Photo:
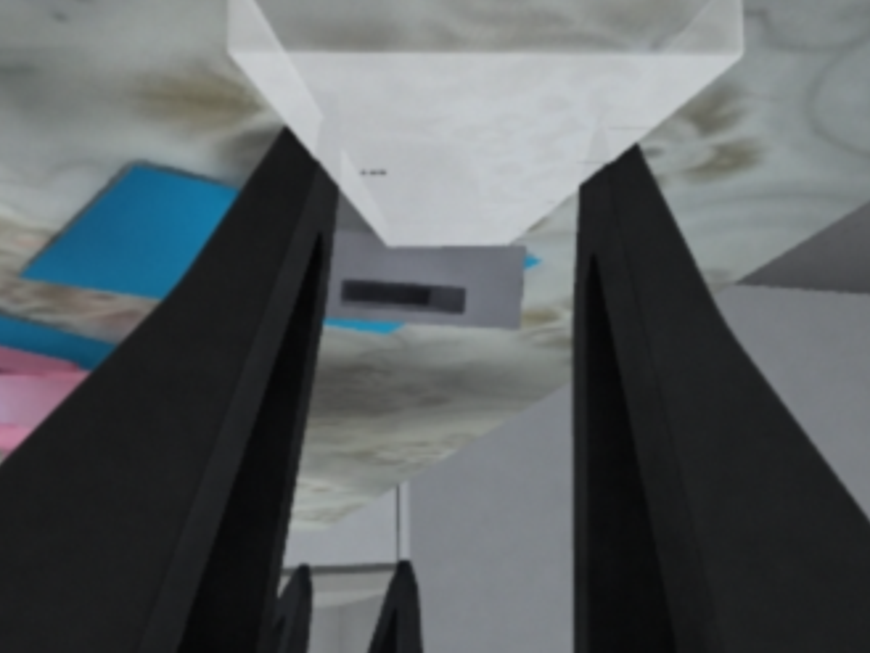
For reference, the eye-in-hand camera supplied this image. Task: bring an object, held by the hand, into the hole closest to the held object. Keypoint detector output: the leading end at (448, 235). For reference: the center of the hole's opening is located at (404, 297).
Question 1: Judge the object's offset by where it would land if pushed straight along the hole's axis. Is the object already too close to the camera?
No
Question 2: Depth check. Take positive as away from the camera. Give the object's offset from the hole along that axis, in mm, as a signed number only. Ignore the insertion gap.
+8
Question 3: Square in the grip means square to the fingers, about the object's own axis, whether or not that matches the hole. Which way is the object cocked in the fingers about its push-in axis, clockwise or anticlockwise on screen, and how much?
anticlockwise, 5°
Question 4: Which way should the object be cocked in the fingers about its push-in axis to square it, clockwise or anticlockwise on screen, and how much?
clockwise, 5°
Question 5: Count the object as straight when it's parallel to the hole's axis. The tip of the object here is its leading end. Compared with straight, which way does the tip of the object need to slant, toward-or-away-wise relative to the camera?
Toward the camera
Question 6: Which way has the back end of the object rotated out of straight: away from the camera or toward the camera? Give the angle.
Toward the camera, 16°
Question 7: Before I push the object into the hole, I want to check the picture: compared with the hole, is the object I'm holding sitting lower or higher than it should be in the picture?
higher
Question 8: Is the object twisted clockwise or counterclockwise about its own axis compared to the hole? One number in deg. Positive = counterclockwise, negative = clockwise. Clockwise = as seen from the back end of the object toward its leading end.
5
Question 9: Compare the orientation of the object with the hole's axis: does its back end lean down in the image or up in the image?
up
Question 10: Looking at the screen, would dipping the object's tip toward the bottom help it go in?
No
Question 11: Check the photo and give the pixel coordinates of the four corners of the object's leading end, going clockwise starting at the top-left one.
(387, 226), (508, 224), (508, 245), (387, 247)
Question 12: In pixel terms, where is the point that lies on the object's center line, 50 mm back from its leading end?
(451, 218)
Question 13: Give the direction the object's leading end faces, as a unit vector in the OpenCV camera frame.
[-0.10, 0.15, 0.98]
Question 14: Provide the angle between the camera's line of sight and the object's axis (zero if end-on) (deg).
4°
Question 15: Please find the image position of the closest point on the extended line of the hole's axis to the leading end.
(409, 298)
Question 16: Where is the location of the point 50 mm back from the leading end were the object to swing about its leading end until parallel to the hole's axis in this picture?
(519, 235)
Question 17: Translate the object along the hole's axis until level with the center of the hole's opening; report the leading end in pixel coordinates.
(442, 235)
